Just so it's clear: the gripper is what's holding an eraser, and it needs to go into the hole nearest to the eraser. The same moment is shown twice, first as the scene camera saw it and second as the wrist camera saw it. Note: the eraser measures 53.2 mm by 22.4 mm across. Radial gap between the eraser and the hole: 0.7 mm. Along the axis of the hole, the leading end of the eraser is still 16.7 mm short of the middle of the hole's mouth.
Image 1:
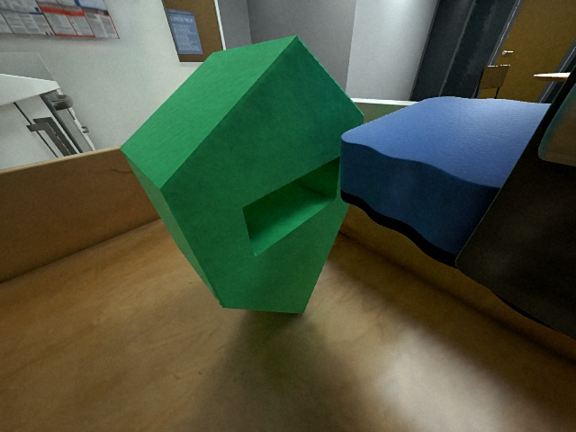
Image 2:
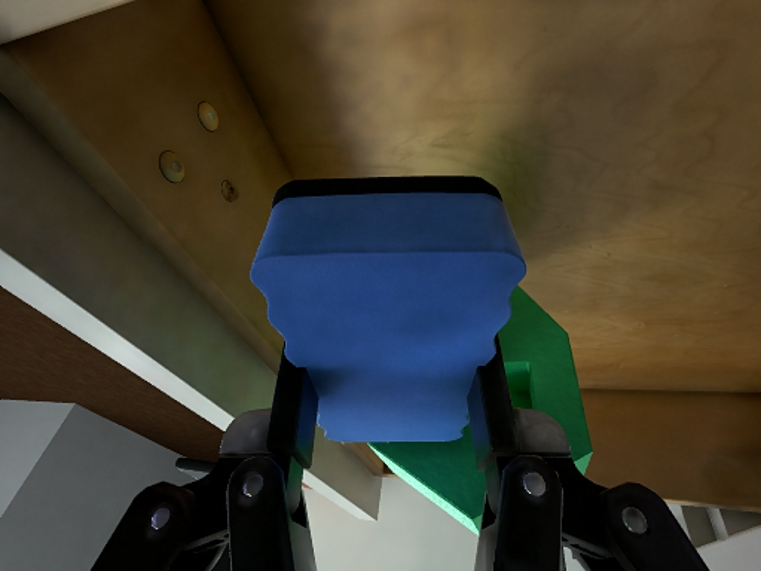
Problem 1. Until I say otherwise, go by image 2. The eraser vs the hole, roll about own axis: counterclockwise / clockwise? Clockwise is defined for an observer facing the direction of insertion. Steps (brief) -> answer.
Across its leading end, its midline runs from (338, 414) to (448, 413)
Matched to the hole, that would run from (339, 408) to (448, 420)
So it's rolled about 6° counterclockwise
Answer: counterclockwise

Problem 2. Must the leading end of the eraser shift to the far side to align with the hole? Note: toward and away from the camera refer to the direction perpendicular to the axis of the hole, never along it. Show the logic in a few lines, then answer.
Image 2: leading end at (393, 414), hole at (468, 386)
Image 1: leading end at (382, 144), hole at (301, 202)
Let g be the gap along the axis, d the offset away from image 2's camera, and s the offset to the right in image 2
s ≈ -34.3 mm
In image 2 it looks -4.3 mm out along the axis: 0.43 g + 0.88 d + 0.19 s = -4.3
In image 1 it looks 18.4 mm out along the axis: 0.83 g + 0.52 d - 0.22 s = 18.4
Solving: g = 16.6 mm, d = -5.6 mm
Answer: yes

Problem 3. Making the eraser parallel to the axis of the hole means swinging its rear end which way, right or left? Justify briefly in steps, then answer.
Leading end at (393, 414)
50 mm back along its center line: (391, 354)
If it were straight, that would be at (352, 352)
The difference has a component of 35.4 px right
At about 3.21 px/mm, that's 35.4 / 3.21 = 11.0 mm
Its rear end leans asin(11.0 / 50) = 13° that way, so its leading end points left
Answer: left

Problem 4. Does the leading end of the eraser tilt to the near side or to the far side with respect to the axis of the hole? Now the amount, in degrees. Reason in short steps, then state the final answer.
If it were straight, the eraser would be seen about 26° from end-on
It's seen about 20° from end-on
Its rear end leans 26 - 20 = 6° to the near side, so its leading end points to the far side
Answer: far side, 6 deg
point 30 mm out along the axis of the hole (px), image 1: (368, 234)
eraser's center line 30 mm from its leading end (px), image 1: (473, 170)
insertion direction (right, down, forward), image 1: [-0.70, -0.40, 0.59]
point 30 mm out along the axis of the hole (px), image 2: (460, 353)
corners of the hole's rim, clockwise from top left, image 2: (411, 364), (530, 361), (537, 413), (407, 412)
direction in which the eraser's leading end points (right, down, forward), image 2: [0.04, 0.63, 0.78]
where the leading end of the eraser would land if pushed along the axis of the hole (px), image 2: (403, 428)
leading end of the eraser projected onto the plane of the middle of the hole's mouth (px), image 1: (344, 137)
